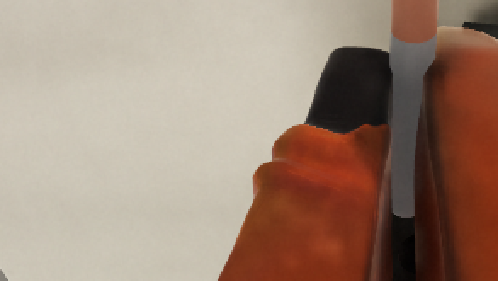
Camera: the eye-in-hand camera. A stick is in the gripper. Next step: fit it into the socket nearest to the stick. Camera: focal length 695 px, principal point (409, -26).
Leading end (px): (406, 208)
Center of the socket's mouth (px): (421, 252)
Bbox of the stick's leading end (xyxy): [387, 194, 425, 224]
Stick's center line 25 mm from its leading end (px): (413, 31)
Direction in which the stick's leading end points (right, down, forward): [-0.03, 0.86, 0.51]
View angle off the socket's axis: 39°
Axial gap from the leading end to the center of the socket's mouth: 8.0 mm
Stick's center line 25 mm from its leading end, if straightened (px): (361, 34)
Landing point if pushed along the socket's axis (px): (417, 253)
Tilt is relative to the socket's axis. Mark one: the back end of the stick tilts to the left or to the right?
right
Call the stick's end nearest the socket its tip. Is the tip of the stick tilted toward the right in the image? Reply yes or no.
no
